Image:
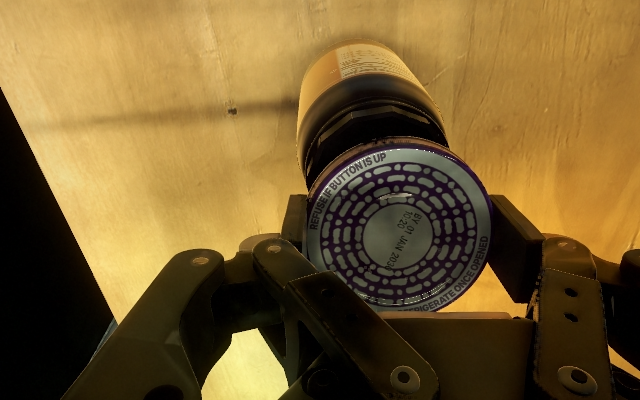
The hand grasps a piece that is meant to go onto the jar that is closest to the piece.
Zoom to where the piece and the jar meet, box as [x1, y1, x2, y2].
[190, 0, 570, 380]
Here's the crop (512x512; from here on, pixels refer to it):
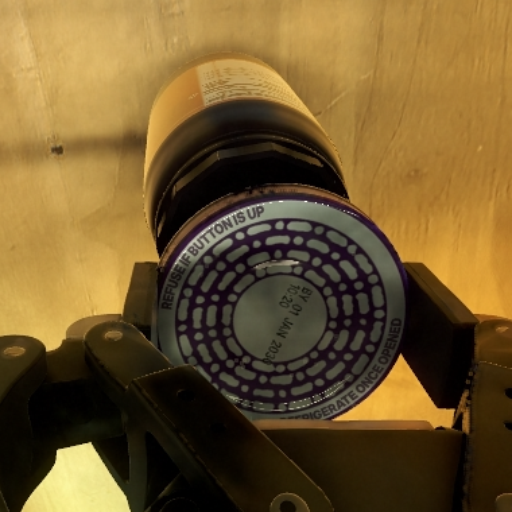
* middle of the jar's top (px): (256, 245)
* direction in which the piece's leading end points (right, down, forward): [0.00, -0.31, 0.95]
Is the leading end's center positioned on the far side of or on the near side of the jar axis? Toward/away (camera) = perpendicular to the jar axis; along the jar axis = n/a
far side
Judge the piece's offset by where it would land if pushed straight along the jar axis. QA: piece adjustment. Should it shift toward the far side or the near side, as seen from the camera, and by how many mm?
Near side, 5 mm
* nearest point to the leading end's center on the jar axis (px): (270, 293)
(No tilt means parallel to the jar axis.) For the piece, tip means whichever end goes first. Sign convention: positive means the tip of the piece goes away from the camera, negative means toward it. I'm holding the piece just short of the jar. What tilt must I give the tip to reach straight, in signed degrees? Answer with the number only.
-12
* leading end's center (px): (274, 307)
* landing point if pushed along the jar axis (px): (260, 258)
